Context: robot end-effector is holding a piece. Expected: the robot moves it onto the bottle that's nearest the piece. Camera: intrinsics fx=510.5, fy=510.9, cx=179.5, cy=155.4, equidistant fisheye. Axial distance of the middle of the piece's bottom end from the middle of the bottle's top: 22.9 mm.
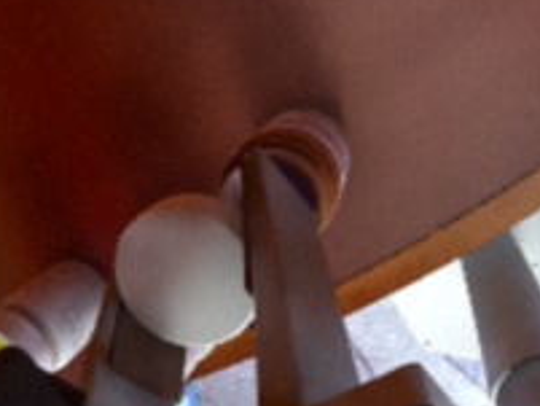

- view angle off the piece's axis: 30°
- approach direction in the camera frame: [0.38, -0.24, 0.89]

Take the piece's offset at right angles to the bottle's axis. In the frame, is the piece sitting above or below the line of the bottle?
Below

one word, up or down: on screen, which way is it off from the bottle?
down
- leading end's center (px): [198, 264]

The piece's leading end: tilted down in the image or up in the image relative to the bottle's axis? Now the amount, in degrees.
down, 3°
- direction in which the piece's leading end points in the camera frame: [0.35, -0.19, 0.92]
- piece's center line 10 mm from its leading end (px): [184, 280]
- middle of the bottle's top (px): [267, 209]
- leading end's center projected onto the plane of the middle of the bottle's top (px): [225, 230]
